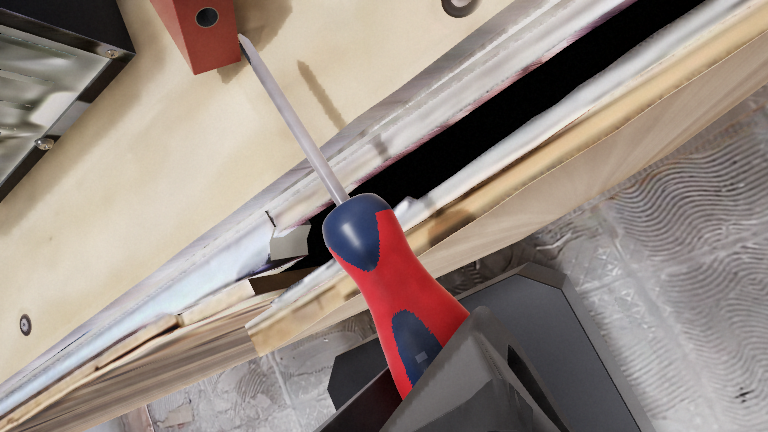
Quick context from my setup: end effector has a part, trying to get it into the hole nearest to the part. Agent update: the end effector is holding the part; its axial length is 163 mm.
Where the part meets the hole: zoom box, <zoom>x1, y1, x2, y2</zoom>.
<zoom>180, 0, 300, 120</zoom>
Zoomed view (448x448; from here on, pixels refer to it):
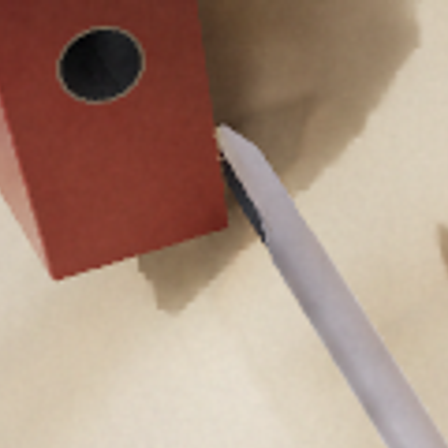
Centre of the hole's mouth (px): [101, 65]
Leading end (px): [219, 128]
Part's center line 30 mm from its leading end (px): [373, 375]
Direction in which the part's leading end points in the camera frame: [-0.53, -0.81, 0.25]
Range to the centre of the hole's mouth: 17.8 cm
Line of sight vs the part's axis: 47 degrees
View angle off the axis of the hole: 44 degrees
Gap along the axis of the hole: 16.6 mm
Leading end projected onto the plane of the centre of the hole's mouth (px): [138, 5]
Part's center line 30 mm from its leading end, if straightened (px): [378, 372]
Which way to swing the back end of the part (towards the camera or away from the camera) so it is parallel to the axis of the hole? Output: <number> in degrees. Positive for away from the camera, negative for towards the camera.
0
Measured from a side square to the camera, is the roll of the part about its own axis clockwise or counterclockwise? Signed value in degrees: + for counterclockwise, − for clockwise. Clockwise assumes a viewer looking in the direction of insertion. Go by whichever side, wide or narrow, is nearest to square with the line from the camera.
-22
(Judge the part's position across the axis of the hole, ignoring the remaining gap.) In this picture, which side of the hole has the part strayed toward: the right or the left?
It has strayed toward the right.
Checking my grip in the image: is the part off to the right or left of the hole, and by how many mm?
Right, 6.0 mm
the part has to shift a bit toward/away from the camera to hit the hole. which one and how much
away, 3.8 mm
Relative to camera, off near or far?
Near
